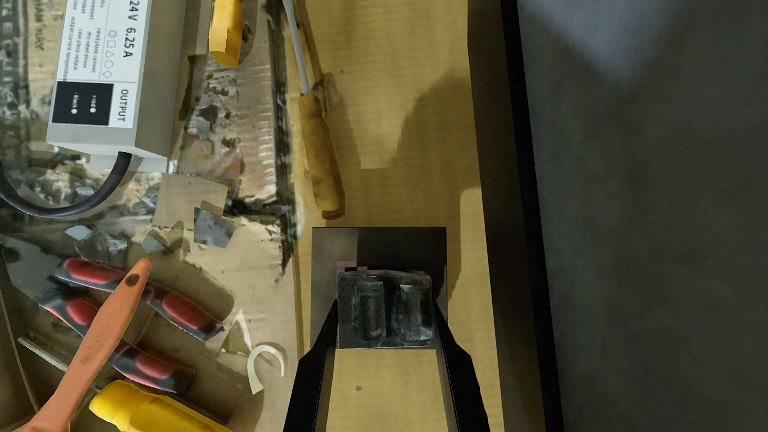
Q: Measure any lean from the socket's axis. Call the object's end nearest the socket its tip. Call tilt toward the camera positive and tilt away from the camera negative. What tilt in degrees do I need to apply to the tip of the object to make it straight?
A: -6°
